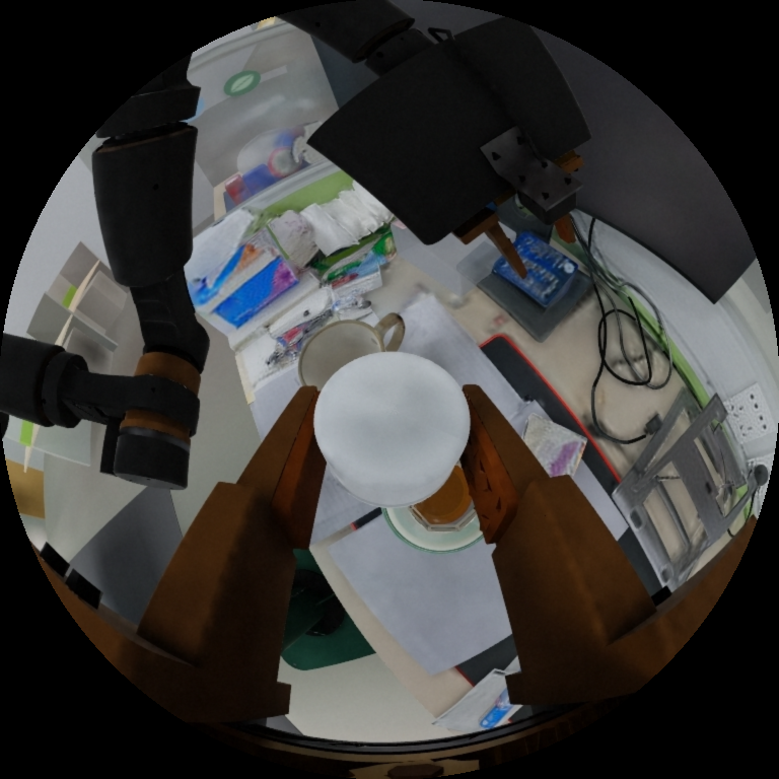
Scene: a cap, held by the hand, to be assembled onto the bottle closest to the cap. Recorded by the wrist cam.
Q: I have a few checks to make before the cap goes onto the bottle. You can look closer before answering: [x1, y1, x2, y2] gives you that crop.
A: [260, 310, 510, 560]
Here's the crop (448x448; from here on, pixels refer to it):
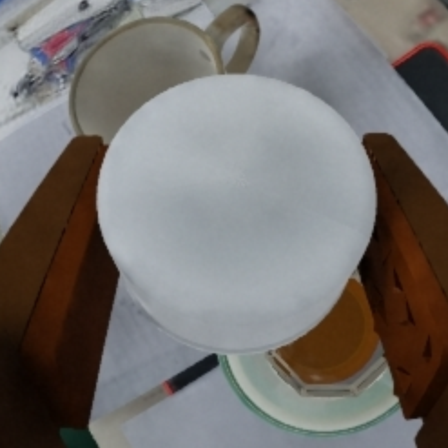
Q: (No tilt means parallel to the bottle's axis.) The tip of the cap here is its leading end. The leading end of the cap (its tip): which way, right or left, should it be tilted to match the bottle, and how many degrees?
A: Right, 10°
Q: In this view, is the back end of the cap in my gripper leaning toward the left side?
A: No
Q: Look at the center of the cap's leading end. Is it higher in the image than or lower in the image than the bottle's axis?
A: Higher
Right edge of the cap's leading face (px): [351, 240]
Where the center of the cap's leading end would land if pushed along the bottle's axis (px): [258, 263]
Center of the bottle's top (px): [332, 332]
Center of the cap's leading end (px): [235, 238]
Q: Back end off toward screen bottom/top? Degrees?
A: Toward screen top, 12°
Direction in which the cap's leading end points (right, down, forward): [-0.01, 0.56, 0.83]
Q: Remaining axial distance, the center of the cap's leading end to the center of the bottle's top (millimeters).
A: Can't tell exactly from nearly end-on: roughly 22 to 33 mm. A look from the side would help.
